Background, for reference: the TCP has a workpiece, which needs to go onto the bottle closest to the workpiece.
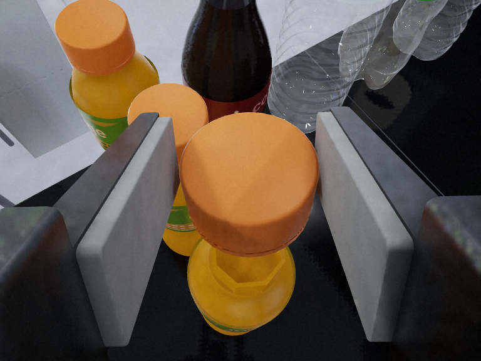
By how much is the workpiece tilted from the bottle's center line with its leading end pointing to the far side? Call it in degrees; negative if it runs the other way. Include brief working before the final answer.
Leading end at (249, 199)
10 mm back along its center line: (249, 179)
If it were straight, that would be at (252, 184)
The difference has a component of 4.2 px to the far side
At about 3.75 px/mm, that's 4.2 / 3.75 = 1.1 mm
Its upper end leans asin(1.1 / 10) = 6° that way, so its leading end points to the near side
=> -6
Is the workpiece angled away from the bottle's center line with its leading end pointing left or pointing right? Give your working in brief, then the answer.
Leading end at (249, 199)
10 mm back along its center line: (249, 179)
If it were straight, that would be at (252, 184)
The difference has a component of 4.6 px left
At about 4.12 px/mm, that's 4.6 / 4.12 = 1.1 mm
Its upper end leans asin(1.1 / 10) = 6° that way, so its leading end points right
=> right
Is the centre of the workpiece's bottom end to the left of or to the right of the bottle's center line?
left
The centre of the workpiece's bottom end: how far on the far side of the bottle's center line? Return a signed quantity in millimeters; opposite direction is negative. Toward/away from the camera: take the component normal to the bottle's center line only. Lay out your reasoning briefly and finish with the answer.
Leading end at (249, 199), bottle at (247, 249)
Gap along the axis ≈ 35.2 mm
Pushed straight on, it lands at (242, 236)
Its miss has a component of 11.5 px to the far side
Scale that way ≈ 2.79 px/mm
Offset = 11.5 / 2.79 = 4.1 mm
=> 4.1
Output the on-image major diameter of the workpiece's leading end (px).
122 px
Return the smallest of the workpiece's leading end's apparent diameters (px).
106 px
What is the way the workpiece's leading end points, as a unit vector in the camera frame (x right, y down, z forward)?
[0.03, 0.53, 0.85]
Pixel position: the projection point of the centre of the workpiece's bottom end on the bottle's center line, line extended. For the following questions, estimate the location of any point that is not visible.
(257, 216)
